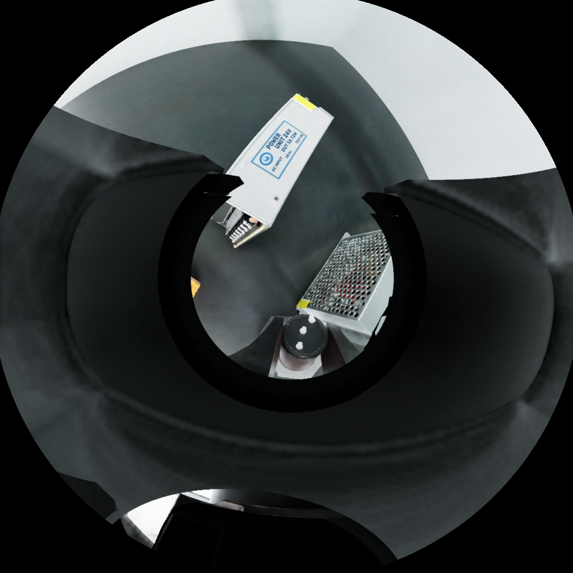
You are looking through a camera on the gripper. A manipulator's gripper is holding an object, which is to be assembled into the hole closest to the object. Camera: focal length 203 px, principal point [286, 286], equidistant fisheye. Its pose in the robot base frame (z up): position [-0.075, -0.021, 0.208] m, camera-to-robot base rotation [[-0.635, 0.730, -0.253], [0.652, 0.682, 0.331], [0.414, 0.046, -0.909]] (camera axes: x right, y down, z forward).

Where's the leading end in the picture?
[296, 354]

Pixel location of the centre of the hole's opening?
[297, 352]

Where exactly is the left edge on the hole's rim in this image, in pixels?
[277, 352]

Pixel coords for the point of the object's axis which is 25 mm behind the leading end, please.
[300, 346]

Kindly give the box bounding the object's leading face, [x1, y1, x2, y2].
[279, 338, 313, 371]

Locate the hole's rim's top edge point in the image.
[297, 333]

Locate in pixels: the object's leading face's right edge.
[313, 354]

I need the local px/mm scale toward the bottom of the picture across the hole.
1.1

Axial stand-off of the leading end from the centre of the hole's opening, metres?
Unclear from nearly end-on: probably 0.0000 to 0.0150 m. A look from the side would help.

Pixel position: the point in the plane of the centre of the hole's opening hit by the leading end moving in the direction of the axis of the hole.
[296, 352]

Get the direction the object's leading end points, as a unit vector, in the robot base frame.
[0.22, 0.61, -0.76]

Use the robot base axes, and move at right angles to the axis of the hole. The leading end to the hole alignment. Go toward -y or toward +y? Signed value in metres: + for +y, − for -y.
0.0001

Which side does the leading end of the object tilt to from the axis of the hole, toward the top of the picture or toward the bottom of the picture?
Down

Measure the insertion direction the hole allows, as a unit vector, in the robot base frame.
[-0.18, 0.44, -0.88]

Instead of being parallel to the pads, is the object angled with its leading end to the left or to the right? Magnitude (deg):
0 degrees

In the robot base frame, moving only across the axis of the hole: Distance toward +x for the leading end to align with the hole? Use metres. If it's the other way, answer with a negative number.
-0.0003

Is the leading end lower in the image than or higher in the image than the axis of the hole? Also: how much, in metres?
0.0002 m lower

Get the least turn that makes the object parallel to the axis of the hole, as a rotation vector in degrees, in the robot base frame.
[-12, 19, 12]

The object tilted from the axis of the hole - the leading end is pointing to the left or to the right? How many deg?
5 degrees left

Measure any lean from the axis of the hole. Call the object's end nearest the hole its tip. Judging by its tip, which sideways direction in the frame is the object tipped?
Left
